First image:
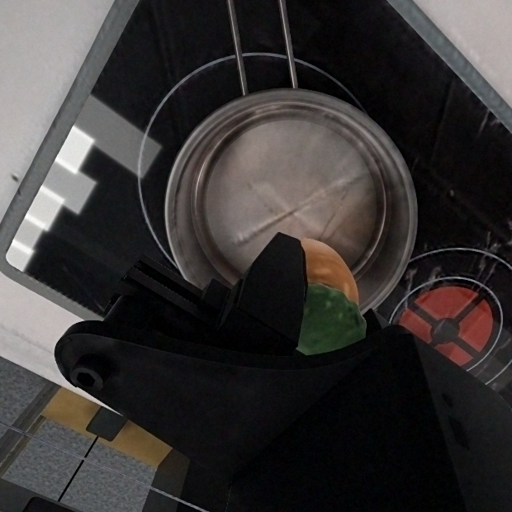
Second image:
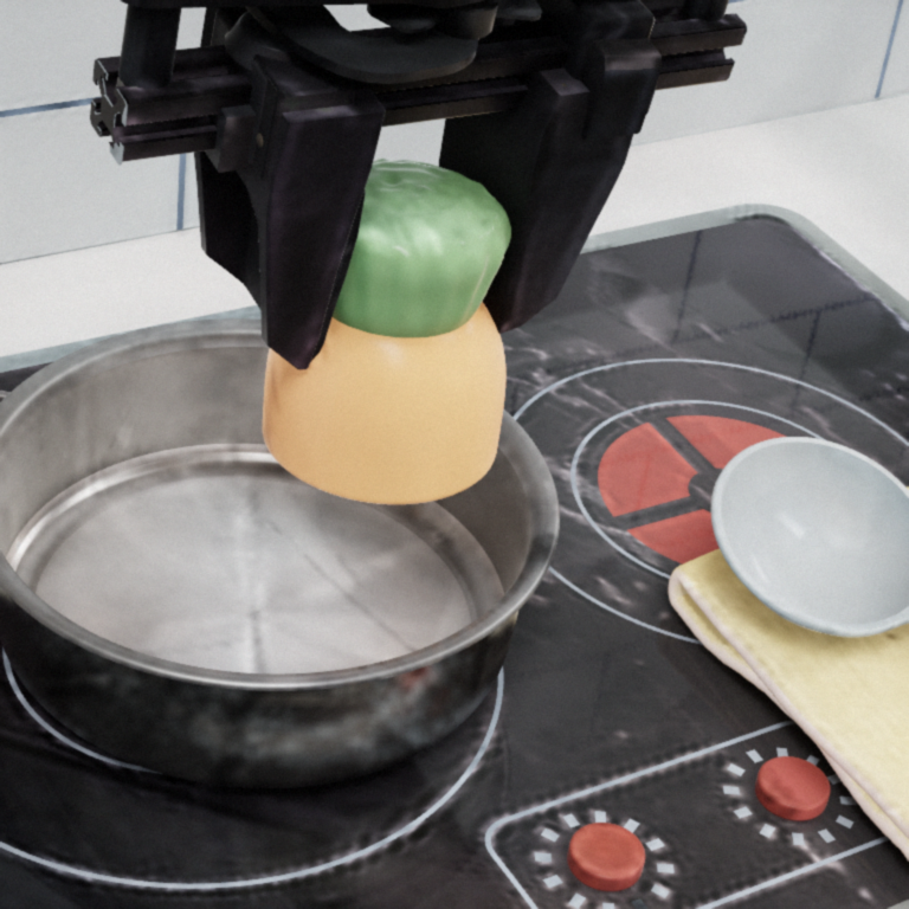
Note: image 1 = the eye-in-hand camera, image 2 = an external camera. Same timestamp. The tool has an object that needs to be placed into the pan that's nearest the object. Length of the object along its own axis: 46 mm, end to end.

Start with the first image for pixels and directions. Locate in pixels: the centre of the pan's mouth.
(291, 229)
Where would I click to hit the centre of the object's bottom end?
(301, 287)
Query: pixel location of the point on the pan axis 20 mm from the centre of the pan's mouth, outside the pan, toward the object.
(291, 246)
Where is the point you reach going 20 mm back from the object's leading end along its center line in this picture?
(307, 309)
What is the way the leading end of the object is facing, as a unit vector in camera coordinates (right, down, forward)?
[-0.13, -0.40, 0.91]
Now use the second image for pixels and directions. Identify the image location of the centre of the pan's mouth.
(264, 487)
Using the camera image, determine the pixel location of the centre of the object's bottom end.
(379, 440)
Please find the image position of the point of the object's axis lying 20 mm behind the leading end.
(391, 331)
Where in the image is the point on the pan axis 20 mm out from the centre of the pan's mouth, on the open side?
(272, 388)
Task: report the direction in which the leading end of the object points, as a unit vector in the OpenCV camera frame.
[-0.11, 0.84, 0.53]
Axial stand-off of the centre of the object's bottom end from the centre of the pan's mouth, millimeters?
14.4 mm
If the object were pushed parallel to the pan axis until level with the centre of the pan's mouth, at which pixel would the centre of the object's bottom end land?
(371, 511)
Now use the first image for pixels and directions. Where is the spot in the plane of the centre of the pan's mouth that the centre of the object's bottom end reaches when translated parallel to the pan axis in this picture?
(301, 272)
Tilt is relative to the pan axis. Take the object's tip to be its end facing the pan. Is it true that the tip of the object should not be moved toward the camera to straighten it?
No
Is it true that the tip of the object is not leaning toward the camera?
Yes
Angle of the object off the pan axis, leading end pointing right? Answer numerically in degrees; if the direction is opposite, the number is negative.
-4
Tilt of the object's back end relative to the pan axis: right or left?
Right
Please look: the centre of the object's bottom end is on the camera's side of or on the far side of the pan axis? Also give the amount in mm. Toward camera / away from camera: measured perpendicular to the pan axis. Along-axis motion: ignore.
17.9 mm to the far side
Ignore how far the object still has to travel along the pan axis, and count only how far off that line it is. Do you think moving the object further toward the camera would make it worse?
No
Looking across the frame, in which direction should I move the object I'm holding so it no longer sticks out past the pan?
To the left.
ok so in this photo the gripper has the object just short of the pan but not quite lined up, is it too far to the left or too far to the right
too far to the right
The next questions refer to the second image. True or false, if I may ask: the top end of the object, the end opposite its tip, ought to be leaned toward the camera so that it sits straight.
True
